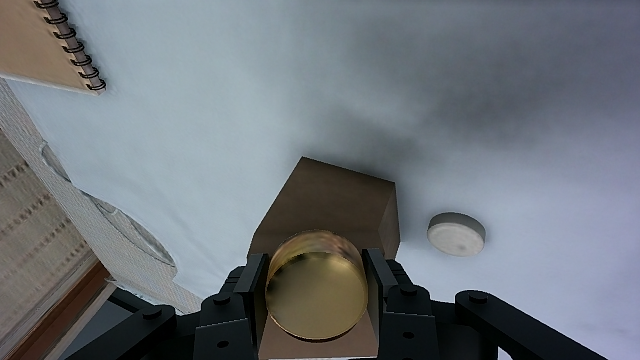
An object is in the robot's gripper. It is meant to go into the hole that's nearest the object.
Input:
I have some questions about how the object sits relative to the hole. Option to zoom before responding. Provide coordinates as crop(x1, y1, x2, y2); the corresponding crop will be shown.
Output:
crop(200, 100, 460, 360)
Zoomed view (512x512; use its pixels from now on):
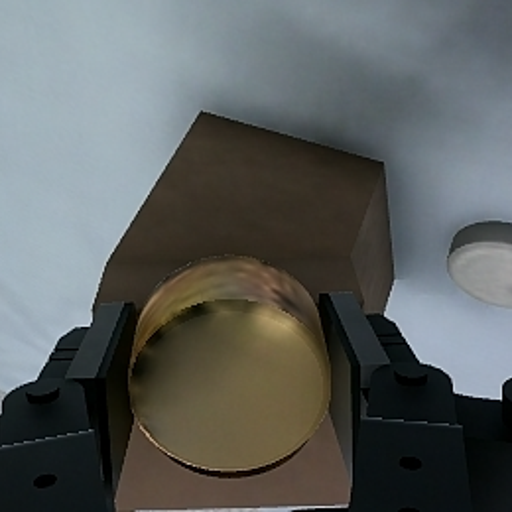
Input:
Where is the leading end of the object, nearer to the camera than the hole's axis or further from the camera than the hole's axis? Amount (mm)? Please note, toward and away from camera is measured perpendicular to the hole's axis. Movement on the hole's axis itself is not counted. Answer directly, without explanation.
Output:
25.2 mm nearer
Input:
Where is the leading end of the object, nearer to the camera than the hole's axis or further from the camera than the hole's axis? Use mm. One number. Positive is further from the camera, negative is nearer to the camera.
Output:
-25.2
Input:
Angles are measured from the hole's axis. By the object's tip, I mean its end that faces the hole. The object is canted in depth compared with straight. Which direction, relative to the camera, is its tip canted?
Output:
Away from the camera
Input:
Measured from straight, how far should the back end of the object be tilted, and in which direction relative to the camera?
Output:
3°, away from the camera
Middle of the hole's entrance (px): (230, 412)
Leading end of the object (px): (229, 338)
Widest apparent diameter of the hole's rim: 173 px
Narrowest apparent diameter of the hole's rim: 137 px
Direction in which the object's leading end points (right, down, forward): [-0.02, -0.33, 0.94]
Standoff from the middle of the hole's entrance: 5.5 mm
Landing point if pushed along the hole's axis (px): (229, 323)
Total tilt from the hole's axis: 3°
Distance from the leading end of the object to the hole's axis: 25.2 mm
